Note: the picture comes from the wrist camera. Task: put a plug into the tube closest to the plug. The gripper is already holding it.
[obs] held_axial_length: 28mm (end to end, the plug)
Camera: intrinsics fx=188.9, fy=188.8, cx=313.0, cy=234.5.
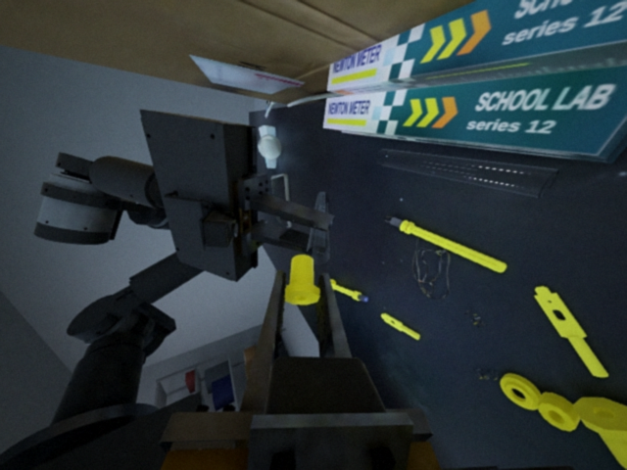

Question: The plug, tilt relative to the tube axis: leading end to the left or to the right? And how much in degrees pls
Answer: left, 6°
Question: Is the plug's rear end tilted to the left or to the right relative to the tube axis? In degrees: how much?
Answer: right, 6°
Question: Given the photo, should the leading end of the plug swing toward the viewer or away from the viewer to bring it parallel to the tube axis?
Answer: away
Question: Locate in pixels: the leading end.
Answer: (302, 260)
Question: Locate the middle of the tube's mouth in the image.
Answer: (318, 256)
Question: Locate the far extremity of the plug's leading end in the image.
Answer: (301, 265)
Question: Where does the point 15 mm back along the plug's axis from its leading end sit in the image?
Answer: (301, 279)
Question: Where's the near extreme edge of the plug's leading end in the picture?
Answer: (303, 254)
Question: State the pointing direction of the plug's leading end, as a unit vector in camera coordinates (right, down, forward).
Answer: [0.00, -0.77, 0.64]
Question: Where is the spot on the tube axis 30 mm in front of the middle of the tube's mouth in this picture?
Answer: (316, 284)
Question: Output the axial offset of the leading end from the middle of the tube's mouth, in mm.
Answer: 6.0 mm
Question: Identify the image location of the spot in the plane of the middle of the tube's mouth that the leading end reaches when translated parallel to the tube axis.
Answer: (303, 255)
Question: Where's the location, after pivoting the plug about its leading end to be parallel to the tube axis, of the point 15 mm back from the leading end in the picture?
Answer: (300, 273)
